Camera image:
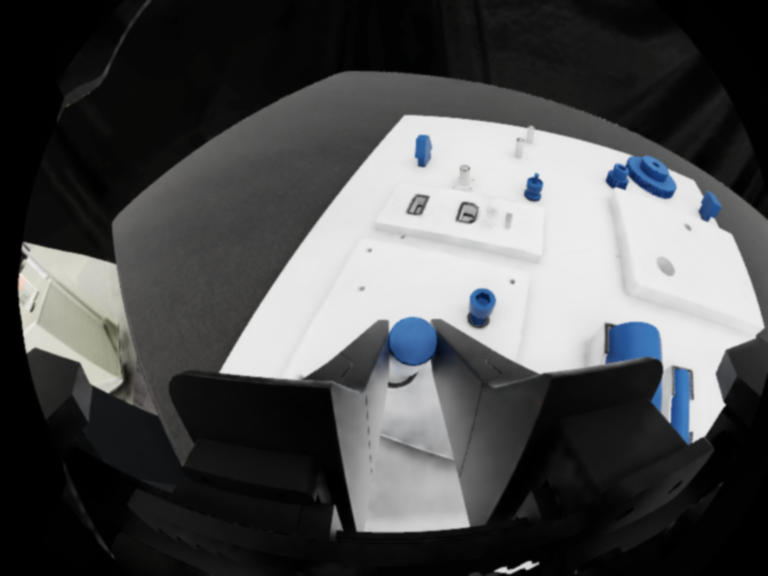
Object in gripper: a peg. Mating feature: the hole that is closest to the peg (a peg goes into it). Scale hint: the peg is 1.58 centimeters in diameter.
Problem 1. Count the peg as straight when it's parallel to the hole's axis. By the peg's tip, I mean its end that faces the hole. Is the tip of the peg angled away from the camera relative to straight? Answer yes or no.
yes

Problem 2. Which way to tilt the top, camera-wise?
Away from the camera.

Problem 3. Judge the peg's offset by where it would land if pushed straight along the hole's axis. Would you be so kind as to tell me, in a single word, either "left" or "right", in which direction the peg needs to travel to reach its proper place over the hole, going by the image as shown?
left

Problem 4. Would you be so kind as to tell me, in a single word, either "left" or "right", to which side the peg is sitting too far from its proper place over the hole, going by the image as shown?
right

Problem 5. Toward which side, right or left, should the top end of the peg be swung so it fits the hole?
left

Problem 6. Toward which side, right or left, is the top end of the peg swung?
right
